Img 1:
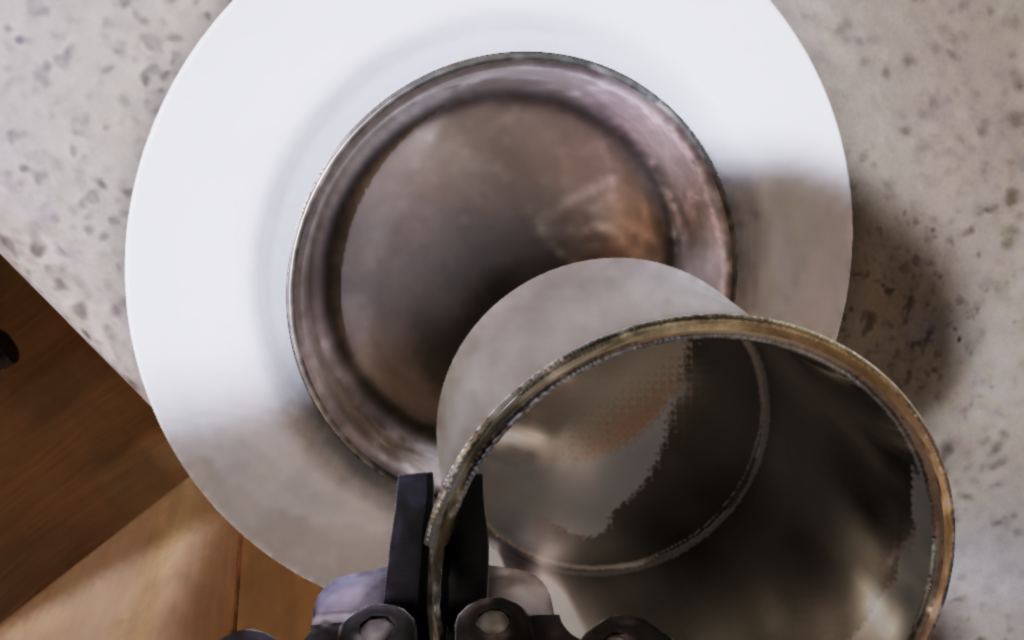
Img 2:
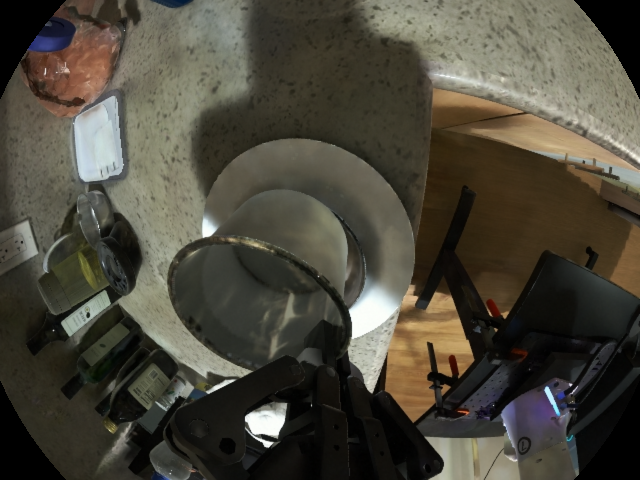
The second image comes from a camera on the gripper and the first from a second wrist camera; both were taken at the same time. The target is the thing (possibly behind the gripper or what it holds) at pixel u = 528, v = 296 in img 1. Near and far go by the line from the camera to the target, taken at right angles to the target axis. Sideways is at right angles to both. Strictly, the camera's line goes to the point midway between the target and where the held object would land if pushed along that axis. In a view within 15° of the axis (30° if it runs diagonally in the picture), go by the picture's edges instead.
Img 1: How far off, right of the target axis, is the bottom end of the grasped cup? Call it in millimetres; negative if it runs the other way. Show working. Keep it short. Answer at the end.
Leading end at (606, 422), target at (528, 296)
Gap along the axis ≈ 25.2 mm
Pushed straight in, it lands at (576, 392)
Its miss has a component of 49.5 px right
Scale that way ≈ 3.28 px/mm
Offset = 49.5 / 3.28 = 15.1 mm
Answer: +15.1

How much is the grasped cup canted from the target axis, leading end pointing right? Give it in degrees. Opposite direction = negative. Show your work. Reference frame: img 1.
Leading end at (606, 422)
50 mm back along its center line: (654, 508)
If it were straight, that would be at (688, 506)
The difference has a component of 33.8 px left
At about 4.28 px/mm, that's 33.8 / 4.28 = 7.9 mm
Its rear end leans asin(7.9 / 50) = 9° that way, so its leading end points right
Answer: +9

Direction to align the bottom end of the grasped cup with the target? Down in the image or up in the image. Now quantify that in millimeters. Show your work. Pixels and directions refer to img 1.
Leading end at (606, 422), target at (528, 296)
Gap along the axis ≈ 25.2 mm
Pushed straight in, it lands at (576, 392)
Its miss has a component of 99.7 px down in the image
Scale that way ≈ 3.28 px/mm
Offset = 99.7 / 3.28 = 30.4 mm
Answer: up, 30.4 mm

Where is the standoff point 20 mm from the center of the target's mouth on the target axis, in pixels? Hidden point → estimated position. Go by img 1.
(548, 313)

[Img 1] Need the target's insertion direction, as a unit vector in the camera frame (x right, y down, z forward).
[-0.26, -0.25, 0.93]

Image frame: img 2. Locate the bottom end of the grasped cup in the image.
(286, 247)

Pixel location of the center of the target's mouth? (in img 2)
(292, 268)

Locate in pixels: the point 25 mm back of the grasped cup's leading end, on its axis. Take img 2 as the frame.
(277, 265)

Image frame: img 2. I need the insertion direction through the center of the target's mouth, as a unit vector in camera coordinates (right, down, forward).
[0.25, -0.38, 0.89]

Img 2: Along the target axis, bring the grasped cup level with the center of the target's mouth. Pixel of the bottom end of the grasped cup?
(297, 235)

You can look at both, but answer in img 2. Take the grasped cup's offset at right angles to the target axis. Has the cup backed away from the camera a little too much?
No

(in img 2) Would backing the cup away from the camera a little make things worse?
No
